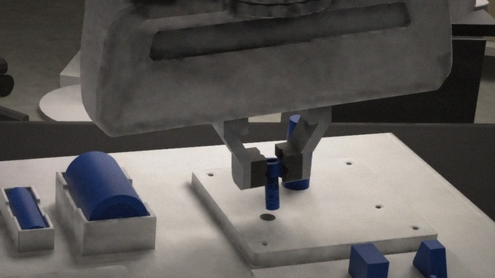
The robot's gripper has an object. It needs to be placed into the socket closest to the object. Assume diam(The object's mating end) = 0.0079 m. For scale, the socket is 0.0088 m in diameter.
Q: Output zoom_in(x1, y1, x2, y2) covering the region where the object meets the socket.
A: zoom_in(220, 150, 320, 250)
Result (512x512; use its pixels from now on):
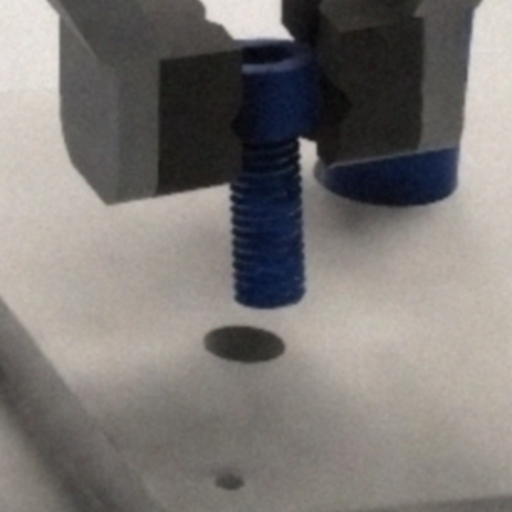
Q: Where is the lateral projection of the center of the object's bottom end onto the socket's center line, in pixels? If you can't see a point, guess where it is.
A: x=247, y=305
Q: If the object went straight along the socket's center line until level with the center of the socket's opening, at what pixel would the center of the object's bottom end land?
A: x=266, y=336
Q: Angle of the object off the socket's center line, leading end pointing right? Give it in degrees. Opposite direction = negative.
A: 7
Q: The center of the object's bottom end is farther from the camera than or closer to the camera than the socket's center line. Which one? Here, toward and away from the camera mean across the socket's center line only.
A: farther
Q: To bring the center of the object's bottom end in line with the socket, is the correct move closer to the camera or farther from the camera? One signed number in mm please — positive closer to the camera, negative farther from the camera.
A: 2
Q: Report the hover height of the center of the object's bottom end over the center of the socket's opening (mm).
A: 5
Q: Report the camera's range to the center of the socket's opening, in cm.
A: 72.4 cm
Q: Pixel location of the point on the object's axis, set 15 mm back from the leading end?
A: x=264, y=167
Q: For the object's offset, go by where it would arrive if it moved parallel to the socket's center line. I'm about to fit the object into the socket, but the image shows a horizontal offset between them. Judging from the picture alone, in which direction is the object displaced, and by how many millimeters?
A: Right, 2 mm.
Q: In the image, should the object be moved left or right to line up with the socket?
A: Left
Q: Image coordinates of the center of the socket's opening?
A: x=244, y=343
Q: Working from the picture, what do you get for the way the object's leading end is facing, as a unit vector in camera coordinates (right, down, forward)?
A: [0.04, 0.95, 0.30]
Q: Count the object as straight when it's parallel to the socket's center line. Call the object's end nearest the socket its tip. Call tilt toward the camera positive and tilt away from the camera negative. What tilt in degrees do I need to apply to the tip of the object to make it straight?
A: -5°
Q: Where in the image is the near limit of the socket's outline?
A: x=242, y=361
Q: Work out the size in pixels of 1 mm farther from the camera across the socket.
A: 4.0
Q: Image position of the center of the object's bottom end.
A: x=270, y=297
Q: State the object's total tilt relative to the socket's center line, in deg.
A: 9
